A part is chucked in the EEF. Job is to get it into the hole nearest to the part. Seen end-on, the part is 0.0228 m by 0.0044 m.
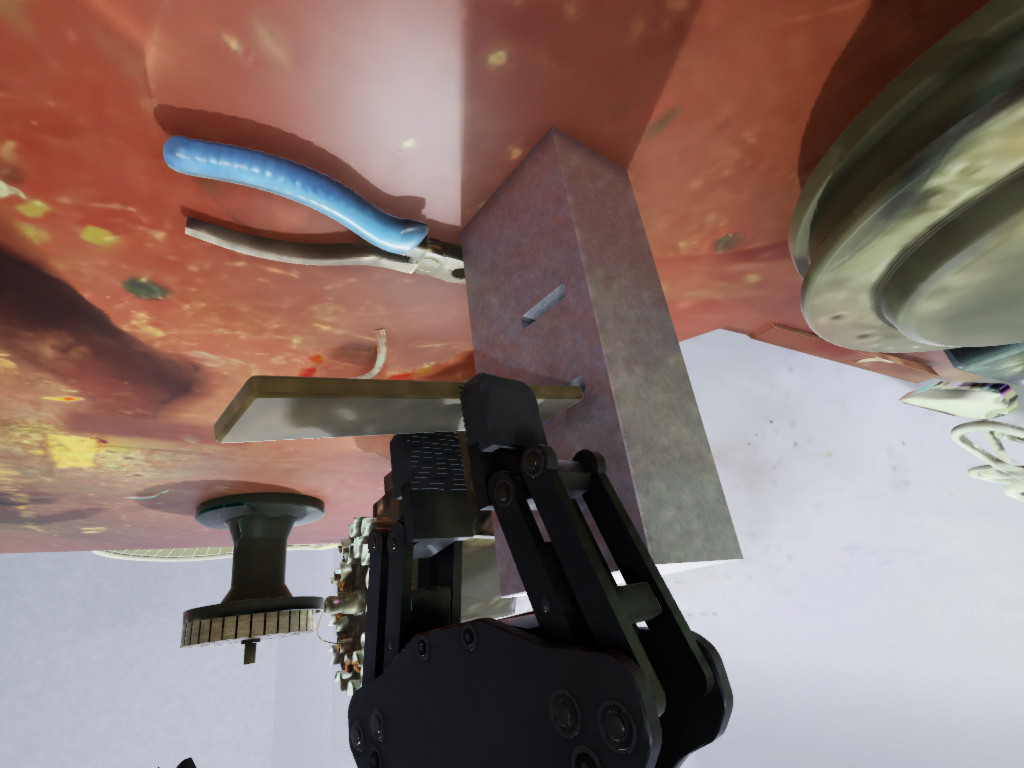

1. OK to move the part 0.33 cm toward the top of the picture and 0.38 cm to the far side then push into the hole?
Not yet. Tilt the part's tail end 7° toward the top of the picture and 10° to the far side, pivoting on its leading end. Roll it 3° clockwise, as seen from its tail end. Then make that move, and guide it straight in.
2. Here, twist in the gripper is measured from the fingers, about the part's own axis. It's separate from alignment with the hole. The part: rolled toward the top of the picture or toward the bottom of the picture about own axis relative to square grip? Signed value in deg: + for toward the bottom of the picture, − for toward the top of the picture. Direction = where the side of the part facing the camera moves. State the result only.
-1
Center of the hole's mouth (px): [558, 396]
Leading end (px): [557, 407]
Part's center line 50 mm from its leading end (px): [429, 408]
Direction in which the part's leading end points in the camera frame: [0.70, 0.02, 0.71]
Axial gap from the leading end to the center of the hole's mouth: 0.32 cm
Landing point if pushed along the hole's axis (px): [564, 408]
